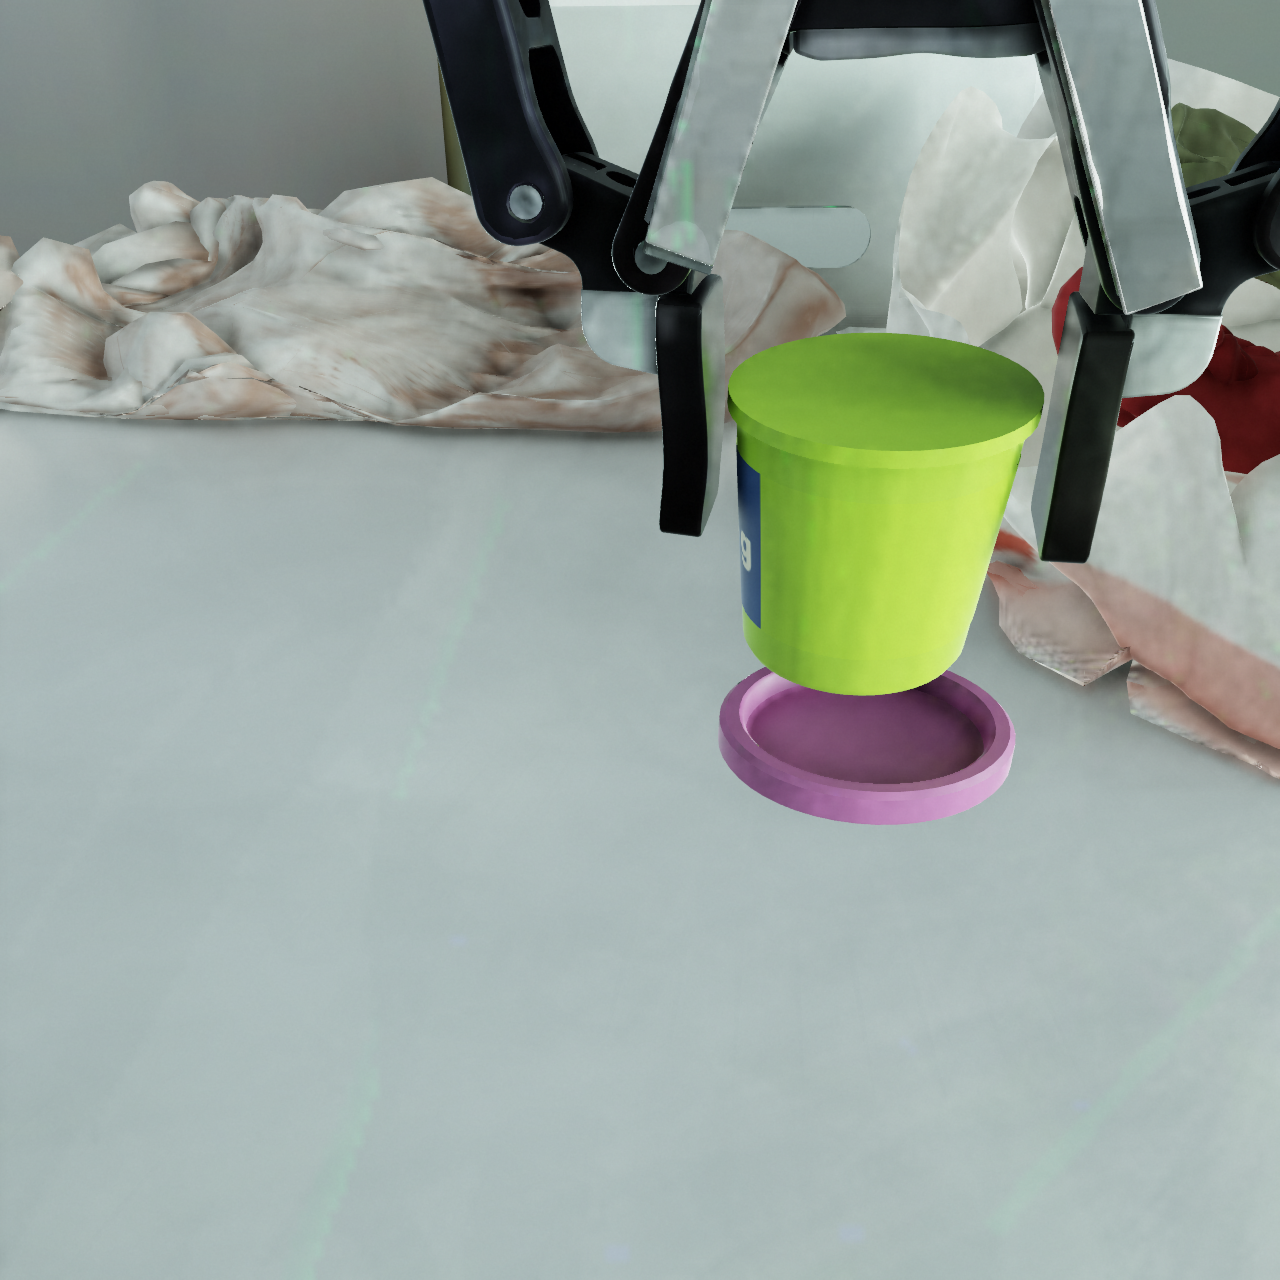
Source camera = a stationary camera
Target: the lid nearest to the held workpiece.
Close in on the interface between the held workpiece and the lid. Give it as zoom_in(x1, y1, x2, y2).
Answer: zoom_in(590, 190, 1190, 790)
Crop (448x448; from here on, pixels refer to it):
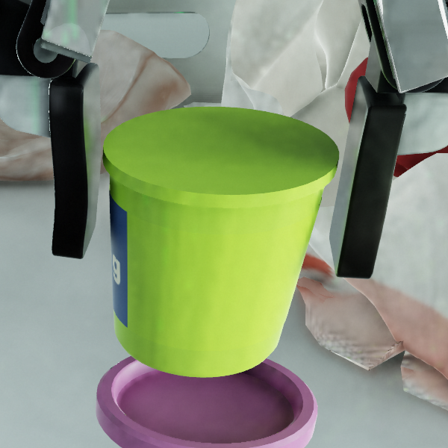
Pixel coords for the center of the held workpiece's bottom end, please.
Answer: (195, 333)
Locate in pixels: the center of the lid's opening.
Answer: (205, 392)
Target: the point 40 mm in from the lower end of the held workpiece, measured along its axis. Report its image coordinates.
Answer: (208, 175)
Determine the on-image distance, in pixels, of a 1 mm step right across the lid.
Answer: 4.3
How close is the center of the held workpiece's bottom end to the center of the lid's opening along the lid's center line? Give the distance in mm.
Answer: 13.1 mm
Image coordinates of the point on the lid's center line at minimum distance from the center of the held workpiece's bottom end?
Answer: (209, 343)
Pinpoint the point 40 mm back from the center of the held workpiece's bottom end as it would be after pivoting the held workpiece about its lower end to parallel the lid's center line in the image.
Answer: (208, 167)
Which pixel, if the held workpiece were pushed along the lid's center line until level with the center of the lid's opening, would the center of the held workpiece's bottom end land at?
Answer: (191, 381)
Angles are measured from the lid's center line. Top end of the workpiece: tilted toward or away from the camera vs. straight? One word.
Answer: toward
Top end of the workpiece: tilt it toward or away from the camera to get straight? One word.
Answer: away
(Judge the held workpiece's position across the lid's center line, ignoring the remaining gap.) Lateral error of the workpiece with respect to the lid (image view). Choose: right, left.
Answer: Left
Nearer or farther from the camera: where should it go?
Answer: nearer
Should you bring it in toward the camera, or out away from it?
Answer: In toward the camera
